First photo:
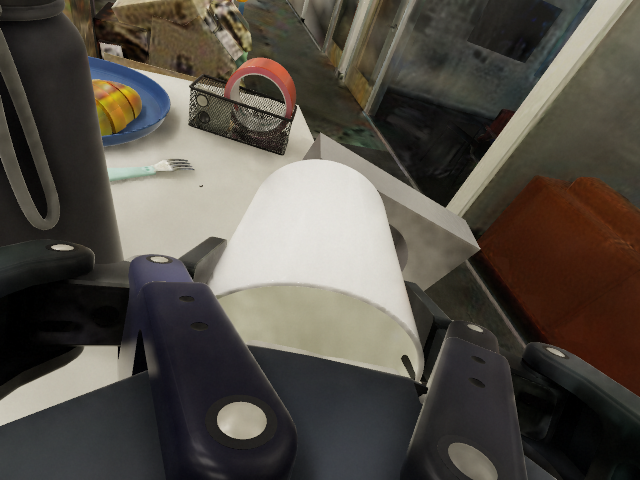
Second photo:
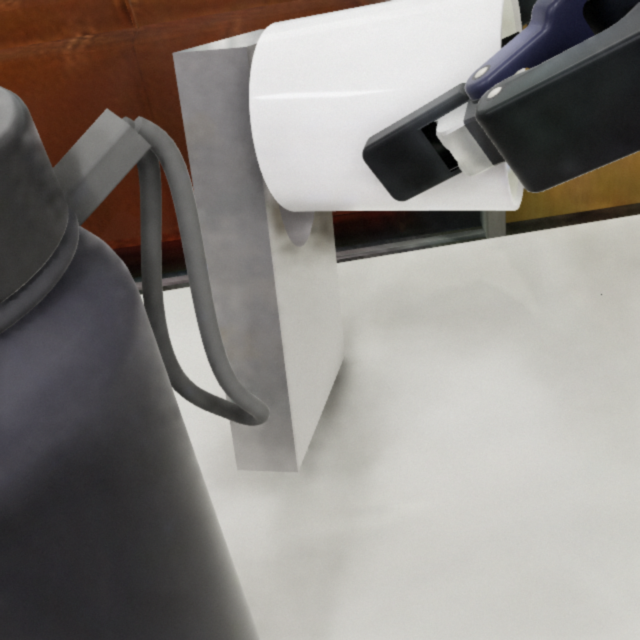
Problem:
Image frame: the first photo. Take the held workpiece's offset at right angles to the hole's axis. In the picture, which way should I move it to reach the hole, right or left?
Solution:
right
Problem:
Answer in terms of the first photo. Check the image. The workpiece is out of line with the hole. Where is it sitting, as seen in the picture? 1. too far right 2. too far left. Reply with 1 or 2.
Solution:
2
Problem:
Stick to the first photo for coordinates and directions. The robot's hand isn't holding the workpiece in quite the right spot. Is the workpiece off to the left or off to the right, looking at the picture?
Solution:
It's off to the left.
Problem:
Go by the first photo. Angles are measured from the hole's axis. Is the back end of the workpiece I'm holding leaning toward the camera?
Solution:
Yes.
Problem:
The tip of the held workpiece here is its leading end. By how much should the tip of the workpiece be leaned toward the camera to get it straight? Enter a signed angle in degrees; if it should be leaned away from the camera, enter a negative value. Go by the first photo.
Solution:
6.1°
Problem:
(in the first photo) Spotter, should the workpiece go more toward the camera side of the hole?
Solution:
No
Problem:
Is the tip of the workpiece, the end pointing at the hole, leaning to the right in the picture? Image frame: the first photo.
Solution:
Yes
